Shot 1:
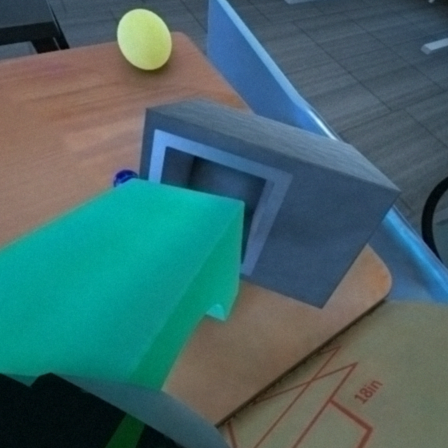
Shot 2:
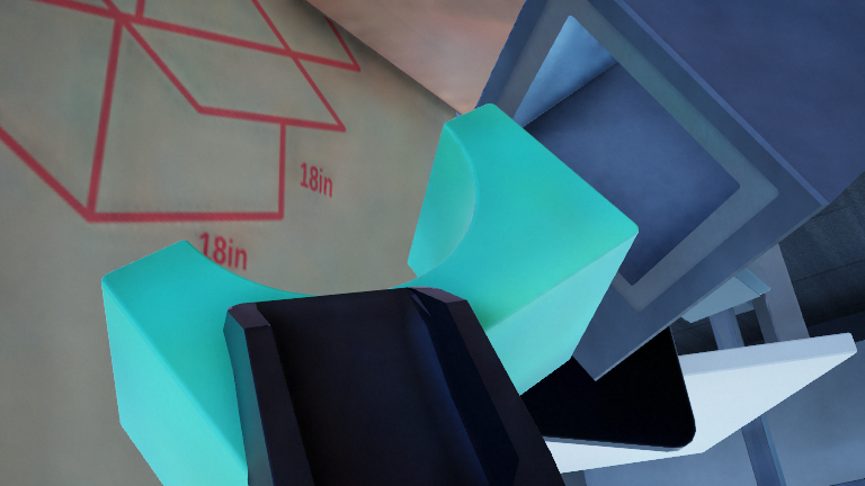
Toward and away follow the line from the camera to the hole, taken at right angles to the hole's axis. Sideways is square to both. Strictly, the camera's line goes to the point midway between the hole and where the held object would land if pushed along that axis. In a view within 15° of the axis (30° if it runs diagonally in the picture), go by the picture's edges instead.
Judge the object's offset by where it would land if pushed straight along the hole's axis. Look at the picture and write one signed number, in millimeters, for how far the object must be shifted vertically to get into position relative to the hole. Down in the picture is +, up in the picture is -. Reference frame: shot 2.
-2.3 mm
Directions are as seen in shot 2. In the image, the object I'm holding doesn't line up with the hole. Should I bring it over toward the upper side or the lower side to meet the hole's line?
upper
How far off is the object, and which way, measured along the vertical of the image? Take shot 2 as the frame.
2.3 mm toward the bottom
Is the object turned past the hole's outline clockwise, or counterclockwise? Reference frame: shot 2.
counterclockwise
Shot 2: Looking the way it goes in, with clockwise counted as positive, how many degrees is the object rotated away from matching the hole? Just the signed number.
-13
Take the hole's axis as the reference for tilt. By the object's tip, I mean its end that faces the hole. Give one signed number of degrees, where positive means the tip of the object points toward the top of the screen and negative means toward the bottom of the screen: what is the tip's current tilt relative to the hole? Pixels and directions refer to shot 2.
-6
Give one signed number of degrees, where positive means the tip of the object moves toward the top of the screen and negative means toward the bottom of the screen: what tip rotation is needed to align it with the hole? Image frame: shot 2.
6
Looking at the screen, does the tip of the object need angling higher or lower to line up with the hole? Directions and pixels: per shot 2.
Higher
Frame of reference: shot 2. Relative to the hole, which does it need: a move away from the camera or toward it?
away
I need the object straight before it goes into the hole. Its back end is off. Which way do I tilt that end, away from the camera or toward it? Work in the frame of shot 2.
Away from the camera.
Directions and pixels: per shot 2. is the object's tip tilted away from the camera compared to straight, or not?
yes
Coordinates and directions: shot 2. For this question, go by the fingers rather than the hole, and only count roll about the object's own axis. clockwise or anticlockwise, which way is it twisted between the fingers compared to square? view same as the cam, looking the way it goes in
anticlockwise
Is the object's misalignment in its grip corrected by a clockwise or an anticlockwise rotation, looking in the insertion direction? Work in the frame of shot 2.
Clockwise
